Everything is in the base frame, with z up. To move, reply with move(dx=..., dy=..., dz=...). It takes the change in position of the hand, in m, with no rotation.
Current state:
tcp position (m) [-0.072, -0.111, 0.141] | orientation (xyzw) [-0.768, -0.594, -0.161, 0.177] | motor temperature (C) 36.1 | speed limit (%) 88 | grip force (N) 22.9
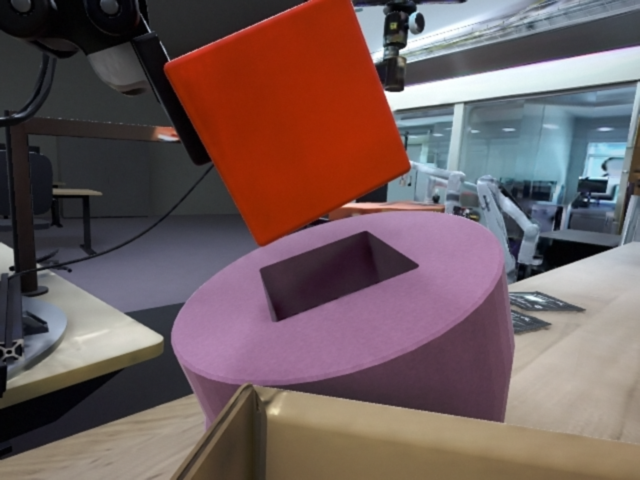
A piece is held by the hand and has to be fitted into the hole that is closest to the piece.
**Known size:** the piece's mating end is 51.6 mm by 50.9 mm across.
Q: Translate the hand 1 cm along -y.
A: move(dx=0.000, dy=-0.010, dz=0.000)
